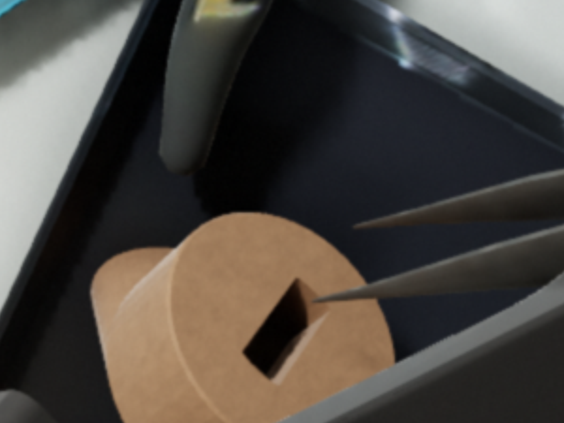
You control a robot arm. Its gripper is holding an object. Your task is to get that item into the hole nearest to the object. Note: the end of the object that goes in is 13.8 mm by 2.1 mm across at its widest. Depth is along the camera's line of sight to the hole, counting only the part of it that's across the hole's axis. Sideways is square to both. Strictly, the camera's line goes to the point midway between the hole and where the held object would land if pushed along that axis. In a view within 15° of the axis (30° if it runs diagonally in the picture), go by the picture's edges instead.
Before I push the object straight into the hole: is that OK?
No. Swing the object's rear end 17 deg up in the image and 15 deg farther from the camera, pivoting on its leading end. Twist it 12 deg clockwise, as seen from its rear end. Shift the object 3 mm down in the image and 4 mm closer to the camera. Then slide it straight in.
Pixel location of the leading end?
(333, 263)
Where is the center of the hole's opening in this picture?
(287, 329)
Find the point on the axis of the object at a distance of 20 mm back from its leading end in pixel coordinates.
(419, 249)
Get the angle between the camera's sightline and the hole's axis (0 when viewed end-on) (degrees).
43
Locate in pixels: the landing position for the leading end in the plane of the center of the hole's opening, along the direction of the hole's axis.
(289, 298)
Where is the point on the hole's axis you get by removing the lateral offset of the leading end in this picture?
(332, 295)
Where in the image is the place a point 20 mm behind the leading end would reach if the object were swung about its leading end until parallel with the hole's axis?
(417, 196)
